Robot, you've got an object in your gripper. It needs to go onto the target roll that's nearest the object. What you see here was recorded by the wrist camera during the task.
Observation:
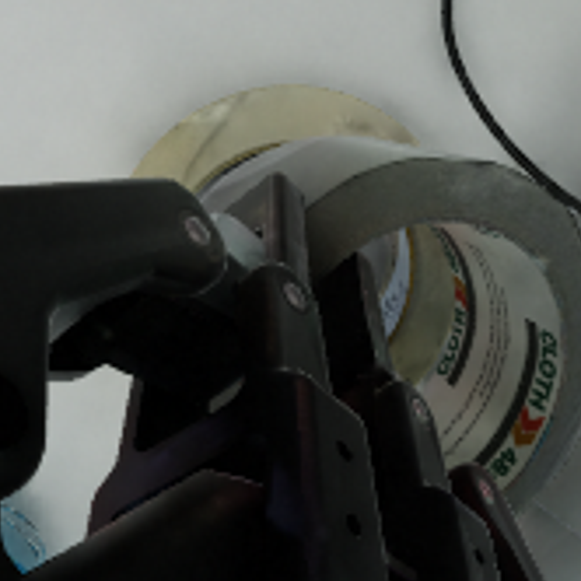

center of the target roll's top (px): (293, 272)
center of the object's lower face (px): (331, 327)
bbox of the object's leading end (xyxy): [144, 136, 489, 490]
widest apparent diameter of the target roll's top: 371 px
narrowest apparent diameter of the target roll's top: 355 px
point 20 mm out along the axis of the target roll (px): (309, 281)
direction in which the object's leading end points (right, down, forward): [-0.30, -0.14, 0.94]
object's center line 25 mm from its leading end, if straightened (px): (360, 347)
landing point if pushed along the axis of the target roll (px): (301, 306)

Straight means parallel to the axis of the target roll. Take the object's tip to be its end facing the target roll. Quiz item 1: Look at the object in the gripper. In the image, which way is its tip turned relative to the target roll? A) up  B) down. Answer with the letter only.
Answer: A

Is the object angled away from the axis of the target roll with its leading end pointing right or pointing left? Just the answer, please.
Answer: left

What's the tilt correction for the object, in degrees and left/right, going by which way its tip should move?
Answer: 7° right

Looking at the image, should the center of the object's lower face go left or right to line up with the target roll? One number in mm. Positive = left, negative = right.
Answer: 2.8

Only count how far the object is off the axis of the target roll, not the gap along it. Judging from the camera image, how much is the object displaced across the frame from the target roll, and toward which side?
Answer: 2.8 mm toward the right

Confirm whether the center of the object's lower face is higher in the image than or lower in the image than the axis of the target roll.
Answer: lower

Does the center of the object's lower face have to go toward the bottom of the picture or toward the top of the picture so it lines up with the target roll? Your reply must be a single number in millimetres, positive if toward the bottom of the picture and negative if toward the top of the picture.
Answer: -10.8
